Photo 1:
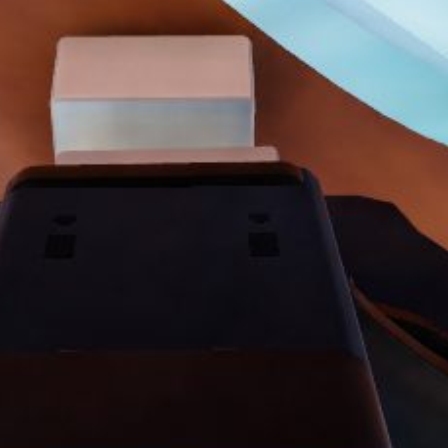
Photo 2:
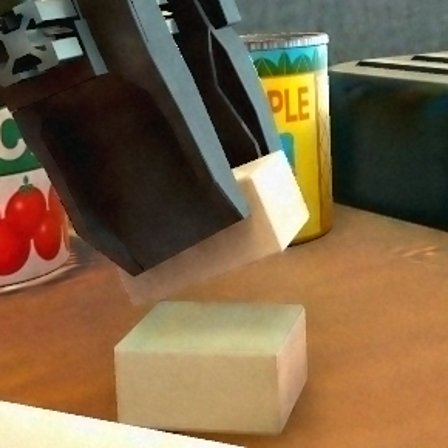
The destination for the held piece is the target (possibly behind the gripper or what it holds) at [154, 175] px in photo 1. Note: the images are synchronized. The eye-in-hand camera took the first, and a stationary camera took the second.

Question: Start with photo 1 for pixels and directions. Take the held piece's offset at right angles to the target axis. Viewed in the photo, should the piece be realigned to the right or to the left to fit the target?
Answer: Left

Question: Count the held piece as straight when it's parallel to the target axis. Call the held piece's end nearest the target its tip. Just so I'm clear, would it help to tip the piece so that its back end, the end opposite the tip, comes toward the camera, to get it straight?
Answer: No

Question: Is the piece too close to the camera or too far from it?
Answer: Too far
